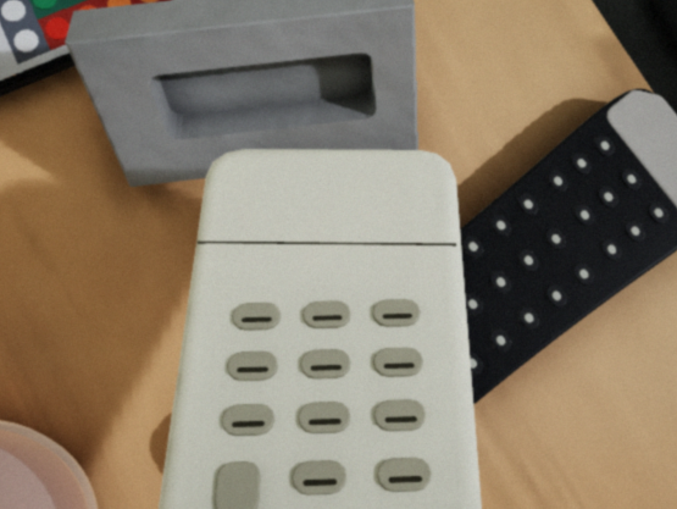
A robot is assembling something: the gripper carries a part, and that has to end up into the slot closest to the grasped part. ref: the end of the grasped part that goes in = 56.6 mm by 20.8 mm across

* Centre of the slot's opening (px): [267, 98]
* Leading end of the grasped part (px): [332, 171]
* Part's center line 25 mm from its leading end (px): [330, 261]
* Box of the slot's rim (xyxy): [145, 51, 377, 140]
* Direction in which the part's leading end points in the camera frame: [-0.02, -0.83, 0.56]
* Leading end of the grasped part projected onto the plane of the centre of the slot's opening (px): [324, 85]
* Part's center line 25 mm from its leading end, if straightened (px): [340, 252]
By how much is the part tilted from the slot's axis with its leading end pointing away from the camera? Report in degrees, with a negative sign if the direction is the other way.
-8
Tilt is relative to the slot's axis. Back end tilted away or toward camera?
away
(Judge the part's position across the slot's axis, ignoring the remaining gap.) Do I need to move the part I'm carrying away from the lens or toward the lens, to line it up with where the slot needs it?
I need to move it away from the lens.
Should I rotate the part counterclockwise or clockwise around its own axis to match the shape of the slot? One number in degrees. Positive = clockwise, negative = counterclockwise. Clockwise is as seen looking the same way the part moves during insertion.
-4
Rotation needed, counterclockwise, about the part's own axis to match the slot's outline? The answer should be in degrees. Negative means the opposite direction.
4
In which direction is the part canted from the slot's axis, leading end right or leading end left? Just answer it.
Right
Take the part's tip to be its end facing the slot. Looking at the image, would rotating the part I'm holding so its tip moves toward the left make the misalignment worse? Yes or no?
No
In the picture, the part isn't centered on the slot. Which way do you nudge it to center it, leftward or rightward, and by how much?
Leftward, 15.6 mm
